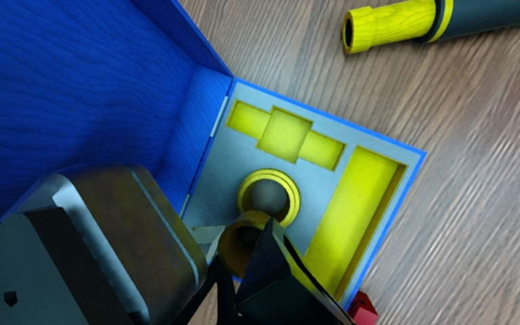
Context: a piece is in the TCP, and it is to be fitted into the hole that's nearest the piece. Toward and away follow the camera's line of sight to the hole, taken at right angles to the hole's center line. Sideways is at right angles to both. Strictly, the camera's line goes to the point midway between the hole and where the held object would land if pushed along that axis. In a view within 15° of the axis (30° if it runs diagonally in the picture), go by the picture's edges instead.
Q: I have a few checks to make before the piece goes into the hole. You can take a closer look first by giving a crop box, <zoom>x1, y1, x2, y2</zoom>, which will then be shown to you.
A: <zoom>190, 130, 350, 290</zoom>
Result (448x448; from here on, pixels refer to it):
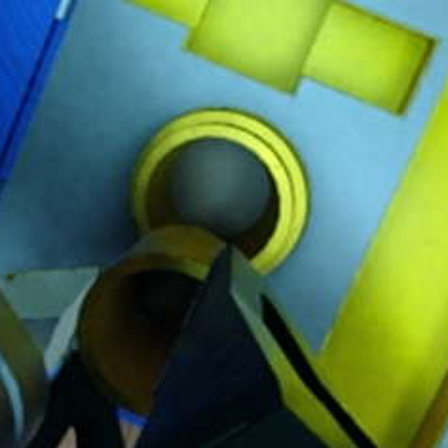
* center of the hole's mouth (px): (212, 203)
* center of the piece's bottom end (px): (183, 281)
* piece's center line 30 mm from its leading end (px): (164, 340)
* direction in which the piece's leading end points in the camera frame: [0.13, -0.14, 0.98]
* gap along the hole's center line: 20 mm
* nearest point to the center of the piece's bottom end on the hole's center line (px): (204, 220)
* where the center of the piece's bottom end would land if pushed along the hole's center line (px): (192, 258)

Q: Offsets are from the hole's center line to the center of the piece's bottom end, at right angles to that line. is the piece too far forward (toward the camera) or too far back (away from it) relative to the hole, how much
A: too far back, 19 mm

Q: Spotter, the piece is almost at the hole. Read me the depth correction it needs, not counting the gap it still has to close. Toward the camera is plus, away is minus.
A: +19 mm

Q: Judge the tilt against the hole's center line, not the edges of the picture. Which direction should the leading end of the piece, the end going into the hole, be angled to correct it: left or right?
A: right

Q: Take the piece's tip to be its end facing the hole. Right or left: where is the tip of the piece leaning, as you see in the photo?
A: left

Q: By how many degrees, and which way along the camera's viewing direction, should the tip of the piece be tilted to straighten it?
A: 5° away from the camera
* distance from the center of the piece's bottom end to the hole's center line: 19 mm
